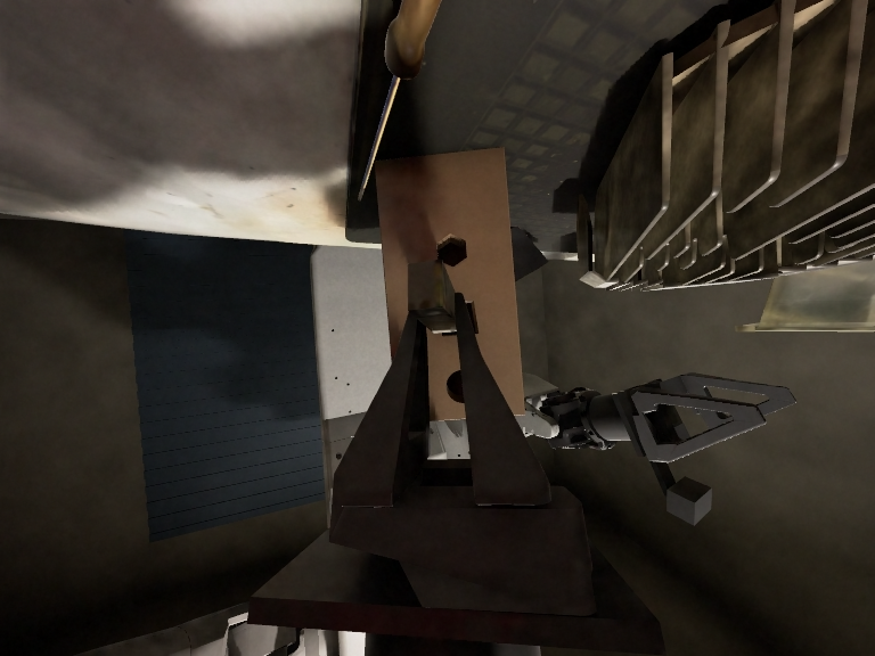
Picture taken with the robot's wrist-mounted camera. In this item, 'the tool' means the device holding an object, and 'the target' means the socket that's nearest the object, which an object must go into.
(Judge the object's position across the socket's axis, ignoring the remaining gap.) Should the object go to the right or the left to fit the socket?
It should go to the right.
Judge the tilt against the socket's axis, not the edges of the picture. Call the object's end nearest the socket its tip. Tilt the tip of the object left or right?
Left
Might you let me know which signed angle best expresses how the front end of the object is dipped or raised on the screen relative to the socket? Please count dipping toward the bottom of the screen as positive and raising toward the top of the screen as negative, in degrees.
+9°
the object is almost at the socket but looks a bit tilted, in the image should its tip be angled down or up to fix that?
its tip should be angled up.
